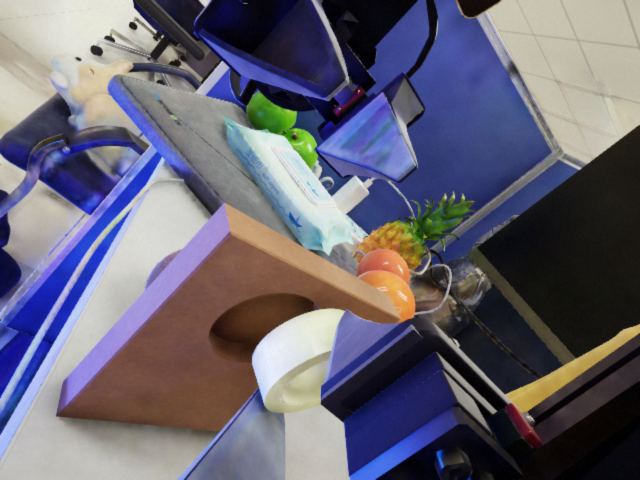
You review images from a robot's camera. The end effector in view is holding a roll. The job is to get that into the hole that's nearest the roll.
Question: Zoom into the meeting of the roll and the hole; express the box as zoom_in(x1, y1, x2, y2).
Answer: zoom_in(180, 110, 480, 410)
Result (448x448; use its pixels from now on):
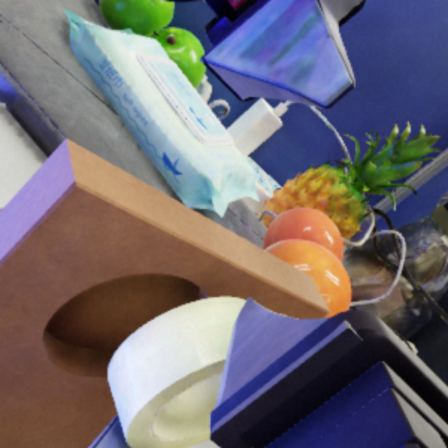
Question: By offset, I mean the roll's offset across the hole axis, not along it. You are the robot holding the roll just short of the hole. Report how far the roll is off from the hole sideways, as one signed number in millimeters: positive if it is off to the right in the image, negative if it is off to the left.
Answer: +14.1 mm
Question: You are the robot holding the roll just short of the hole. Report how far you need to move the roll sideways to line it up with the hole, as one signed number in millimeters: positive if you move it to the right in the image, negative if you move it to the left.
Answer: -14.1 mm
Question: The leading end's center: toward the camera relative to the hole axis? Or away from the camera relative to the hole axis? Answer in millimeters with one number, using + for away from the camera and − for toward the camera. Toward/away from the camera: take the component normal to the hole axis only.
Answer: -0.8
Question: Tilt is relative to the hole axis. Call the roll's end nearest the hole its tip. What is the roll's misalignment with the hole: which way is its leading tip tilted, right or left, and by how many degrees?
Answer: Left, 6 degrees
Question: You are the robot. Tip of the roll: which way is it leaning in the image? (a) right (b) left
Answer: b
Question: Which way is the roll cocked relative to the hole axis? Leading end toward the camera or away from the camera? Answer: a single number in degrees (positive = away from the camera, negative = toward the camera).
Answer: -4
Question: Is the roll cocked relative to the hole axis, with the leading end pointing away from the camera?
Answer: no
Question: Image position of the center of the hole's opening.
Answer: (129, 329)
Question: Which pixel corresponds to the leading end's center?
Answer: (186, 348)
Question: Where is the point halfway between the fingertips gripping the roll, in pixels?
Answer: (189, 359)
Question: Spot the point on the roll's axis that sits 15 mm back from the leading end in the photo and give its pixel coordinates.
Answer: (207, 395)
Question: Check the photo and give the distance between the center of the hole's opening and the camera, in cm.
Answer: 17.2 cm
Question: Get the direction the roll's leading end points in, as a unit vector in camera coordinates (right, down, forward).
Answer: [-0.39, -0.66, 0.64]
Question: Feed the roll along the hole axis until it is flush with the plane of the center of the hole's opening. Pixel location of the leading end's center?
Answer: (175, 313)
